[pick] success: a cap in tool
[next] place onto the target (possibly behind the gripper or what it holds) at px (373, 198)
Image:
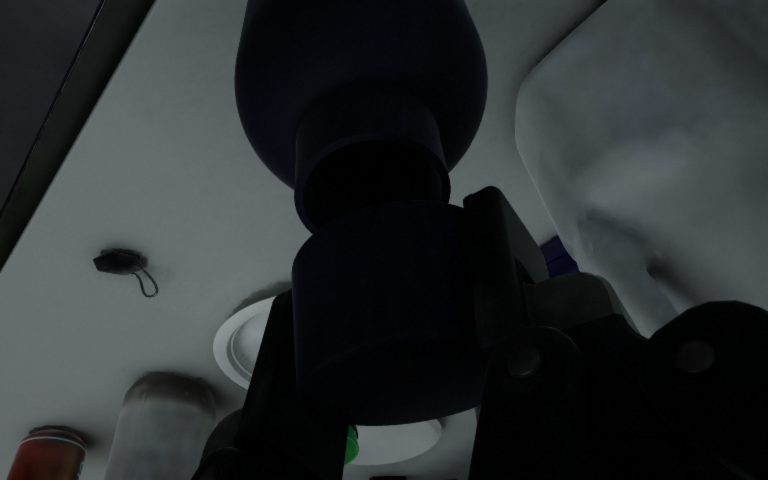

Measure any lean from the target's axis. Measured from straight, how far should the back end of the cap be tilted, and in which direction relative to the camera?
9°, toward the camera

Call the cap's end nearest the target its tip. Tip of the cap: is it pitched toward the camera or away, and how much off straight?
Toward, 9°

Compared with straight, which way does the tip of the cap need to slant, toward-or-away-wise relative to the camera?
Away from the camera

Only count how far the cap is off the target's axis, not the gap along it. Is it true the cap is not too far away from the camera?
Yes

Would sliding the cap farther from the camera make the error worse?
No

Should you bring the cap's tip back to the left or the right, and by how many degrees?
The right, 2°

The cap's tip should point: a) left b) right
b

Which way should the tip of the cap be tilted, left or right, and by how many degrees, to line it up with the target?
Right, 2 degrees

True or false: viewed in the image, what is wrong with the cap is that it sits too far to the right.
True

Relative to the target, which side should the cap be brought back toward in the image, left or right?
Left

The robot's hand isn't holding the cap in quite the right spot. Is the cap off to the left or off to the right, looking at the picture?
It's off to the right.
